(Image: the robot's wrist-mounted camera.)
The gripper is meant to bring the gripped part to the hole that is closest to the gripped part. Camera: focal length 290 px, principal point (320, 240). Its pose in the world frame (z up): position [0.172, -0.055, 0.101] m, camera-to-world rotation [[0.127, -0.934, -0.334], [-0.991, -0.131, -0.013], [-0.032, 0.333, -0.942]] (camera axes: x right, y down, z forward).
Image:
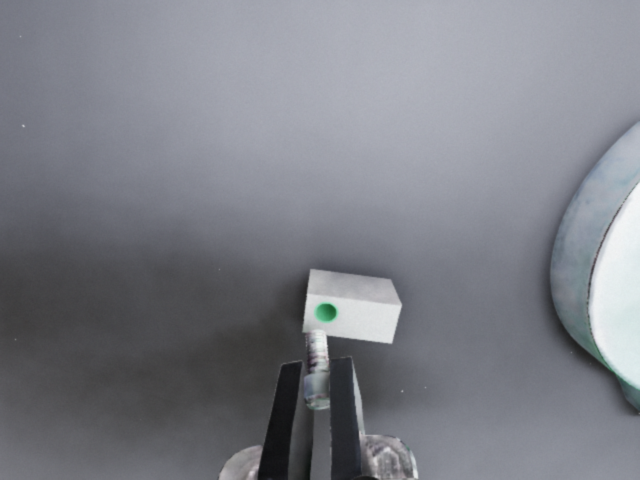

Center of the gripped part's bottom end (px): (315, 334)
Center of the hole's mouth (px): (326, 312)
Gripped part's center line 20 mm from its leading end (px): (320, 390)
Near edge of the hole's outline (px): (326, 303)
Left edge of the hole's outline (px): (315, 312)
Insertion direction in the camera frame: [0.03, -0.33, 0.94]
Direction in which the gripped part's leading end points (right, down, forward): [-0.08, -0.69, 0.72]
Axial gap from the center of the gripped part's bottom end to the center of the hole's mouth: 10 mm
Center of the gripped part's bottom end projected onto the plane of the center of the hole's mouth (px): (316, 319)
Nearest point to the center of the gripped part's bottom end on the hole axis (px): (325, 327)

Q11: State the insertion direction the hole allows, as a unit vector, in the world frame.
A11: [0.00, 0.00, -1.00]

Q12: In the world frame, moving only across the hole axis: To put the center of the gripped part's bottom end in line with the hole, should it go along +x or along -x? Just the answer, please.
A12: +x

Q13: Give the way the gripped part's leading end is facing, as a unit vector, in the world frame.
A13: [0.40, 0.16, -0.90]

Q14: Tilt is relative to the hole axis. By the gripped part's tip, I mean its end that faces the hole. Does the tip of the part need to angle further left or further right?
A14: Further right

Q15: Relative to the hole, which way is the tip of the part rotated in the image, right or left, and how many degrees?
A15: Left, 7 degrees

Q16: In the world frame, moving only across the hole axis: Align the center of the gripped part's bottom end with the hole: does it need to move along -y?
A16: Yes

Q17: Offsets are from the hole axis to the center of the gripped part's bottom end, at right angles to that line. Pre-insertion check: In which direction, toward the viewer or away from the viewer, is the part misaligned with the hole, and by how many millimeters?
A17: Away from the viewer, 4 mm

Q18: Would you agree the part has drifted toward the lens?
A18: No

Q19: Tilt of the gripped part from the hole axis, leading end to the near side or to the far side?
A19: Near side
